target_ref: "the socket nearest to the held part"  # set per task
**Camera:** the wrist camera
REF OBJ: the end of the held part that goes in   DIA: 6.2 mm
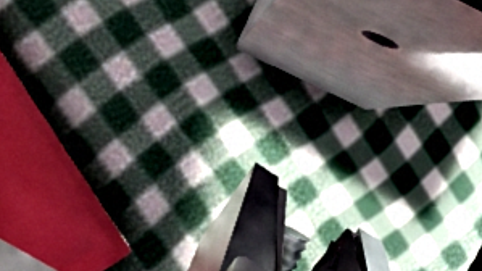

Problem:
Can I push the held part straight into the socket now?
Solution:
Not yet. Swing the held part's rear end 3° to the right and 7° nearer to the camera, pivoting on its leading end. Shift the held part 2.4 mm further from the camera. Then guide it straight in.
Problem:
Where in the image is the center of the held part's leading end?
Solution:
(293, 231)
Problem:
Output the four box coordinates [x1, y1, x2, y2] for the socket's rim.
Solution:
[360, 30, 399, 49]
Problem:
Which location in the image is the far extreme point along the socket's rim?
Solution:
(378, 44)
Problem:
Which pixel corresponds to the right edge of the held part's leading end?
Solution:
(310, 240)
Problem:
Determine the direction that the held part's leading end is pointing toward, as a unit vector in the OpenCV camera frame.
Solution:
[0.45, -0.89, -0.06]
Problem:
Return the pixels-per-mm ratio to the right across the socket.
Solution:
6.1
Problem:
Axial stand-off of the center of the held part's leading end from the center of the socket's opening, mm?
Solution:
34.0 mm
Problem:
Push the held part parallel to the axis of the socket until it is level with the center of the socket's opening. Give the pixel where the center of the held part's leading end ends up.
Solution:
(379, 36)
